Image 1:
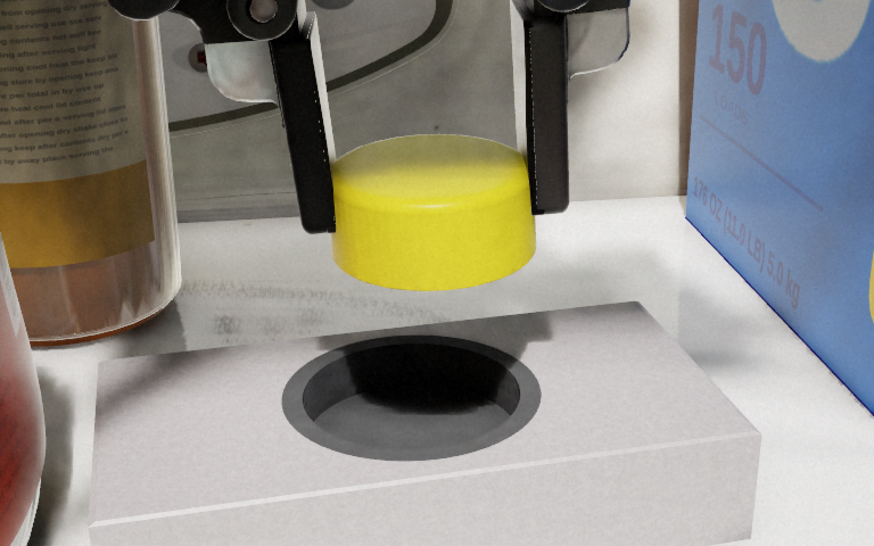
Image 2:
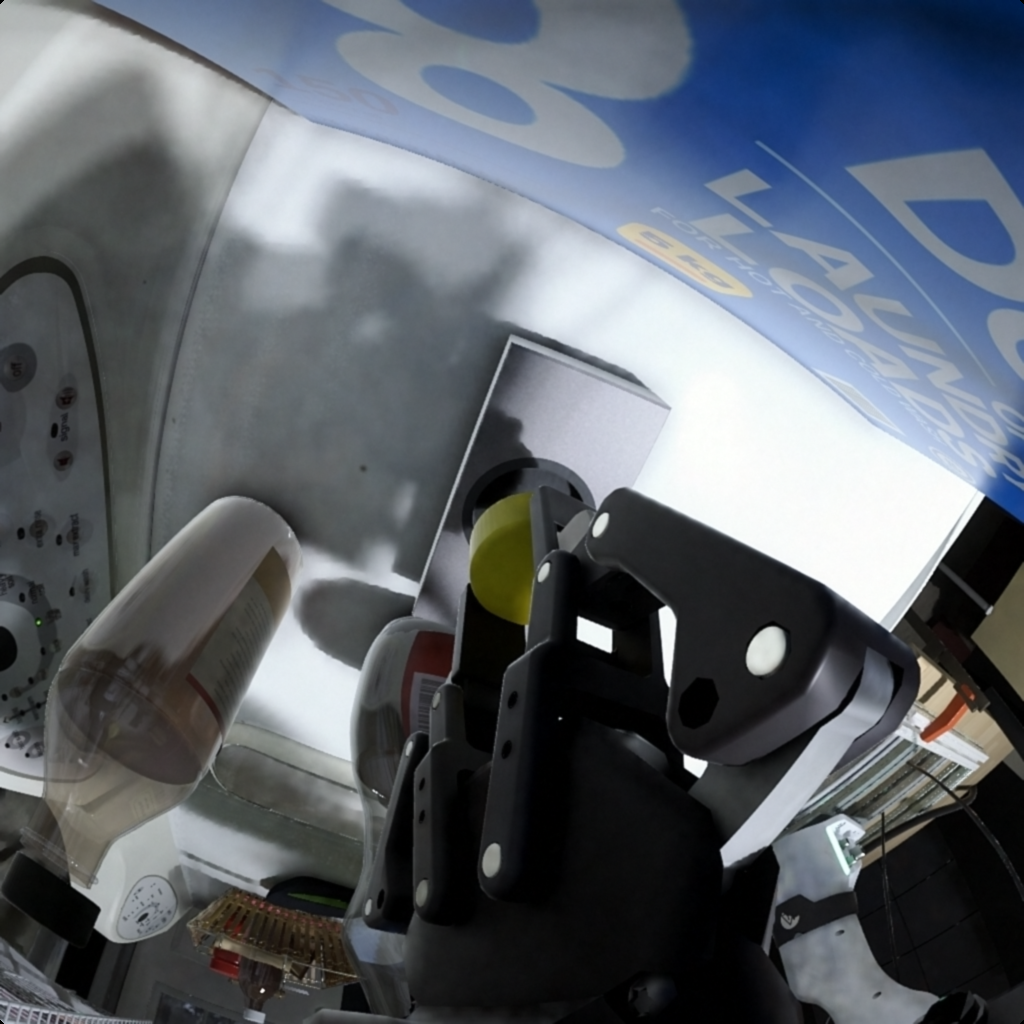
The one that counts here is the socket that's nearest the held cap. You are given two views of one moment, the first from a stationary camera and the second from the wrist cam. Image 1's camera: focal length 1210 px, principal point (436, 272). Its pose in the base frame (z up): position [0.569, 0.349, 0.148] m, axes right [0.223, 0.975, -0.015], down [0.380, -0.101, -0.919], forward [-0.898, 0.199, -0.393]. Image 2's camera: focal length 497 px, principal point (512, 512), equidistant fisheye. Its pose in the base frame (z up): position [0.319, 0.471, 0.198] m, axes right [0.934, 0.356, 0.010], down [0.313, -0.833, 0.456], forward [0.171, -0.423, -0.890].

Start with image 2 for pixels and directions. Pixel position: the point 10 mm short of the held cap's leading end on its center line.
(533, 564)

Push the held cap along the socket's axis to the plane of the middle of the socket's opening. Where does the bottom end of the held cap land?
(527, 505)

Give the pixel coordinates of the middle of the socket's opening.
(529, 521)

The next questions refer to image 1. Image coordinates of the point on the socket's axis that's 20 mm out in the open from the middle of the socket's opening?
(409, 301)

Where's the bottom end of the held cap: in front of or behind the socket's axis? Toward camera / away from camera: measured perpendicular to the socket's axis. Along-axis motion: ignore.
Behind

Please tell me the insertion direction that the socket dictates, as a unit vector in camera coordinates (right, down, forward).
[0.01, 0.92, 0.39]

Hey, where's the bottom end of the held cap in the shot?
(433, 247)

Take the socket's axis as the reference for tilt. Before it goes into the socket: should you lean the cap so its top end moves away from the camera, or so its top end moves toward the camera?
away

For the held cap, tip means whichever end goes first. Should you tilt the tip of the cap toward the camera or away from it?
toward

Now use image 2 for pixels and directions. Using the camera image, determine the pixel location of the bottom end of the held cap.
(531, 546)

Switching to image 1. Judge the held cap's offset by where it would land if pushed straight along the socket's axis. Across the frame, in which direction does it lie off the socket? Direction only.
right

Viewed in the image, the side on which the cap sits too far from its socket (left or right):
Right

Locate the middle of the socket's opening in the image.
(411, 392)

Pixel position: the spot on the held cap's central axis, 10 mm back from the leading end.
(432, 199)

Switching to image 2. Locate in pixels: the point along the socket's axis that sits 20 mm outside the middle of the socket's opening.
(532, 548)

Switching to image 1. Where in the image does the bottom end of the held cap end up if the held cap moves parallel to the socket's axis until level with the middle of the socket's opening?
(436, 381)

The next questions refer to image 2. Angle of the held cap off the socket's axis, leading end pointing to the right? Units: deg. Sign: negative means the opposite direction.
-1
